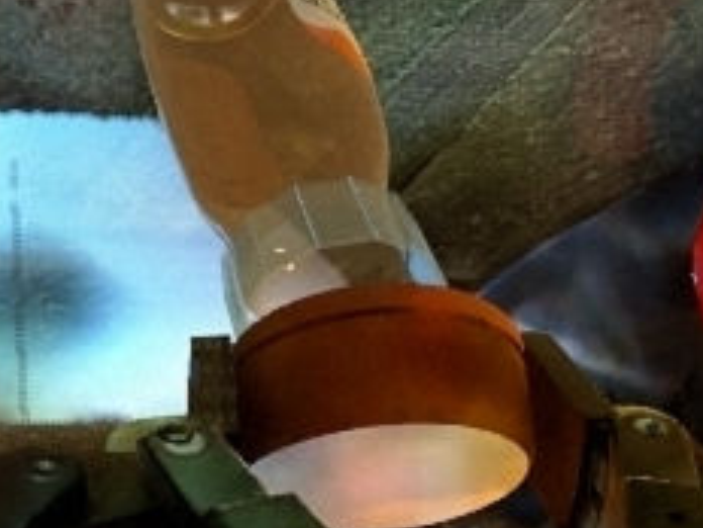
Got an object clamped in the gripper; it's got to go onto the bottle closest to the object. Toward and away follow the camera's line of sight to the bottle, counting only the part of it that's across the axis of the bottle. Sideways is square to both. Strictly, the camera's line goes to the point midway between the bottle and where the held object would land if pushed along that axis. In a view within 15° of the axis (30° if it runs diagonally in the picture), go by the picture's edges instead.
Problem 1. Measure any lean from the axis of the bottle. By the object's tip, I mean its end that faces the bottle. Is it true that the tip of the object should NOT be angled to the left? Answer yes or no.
no

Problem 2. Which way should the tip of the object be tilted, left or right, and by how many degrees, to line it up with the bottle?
Left, 13 degrees

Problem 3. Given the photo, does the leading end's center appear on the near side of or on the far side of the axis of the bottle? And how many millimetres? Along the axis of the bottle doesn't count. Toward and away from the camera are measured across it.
near side, 20 mm

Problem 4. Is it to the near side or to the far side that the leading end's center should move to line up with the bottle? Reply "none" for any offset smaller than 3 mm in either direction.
far side

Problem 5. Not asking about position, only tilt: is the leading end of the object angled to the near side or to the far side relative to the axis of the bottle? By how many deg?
near side, 9°

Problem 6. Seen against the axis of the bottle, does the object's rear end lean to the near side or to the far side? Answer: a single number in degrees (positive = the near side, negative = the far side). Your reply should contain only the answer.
-9
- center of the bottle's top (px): [343, 321]
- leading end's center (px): [373, 363]
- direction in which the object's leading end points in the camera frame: [-0.01, -0.88, 0.47]
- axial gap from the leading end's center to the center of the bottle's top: 30 mm
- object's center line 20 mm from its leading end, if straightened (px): [406, 451]
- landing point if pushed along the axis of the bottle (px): [330, 254]
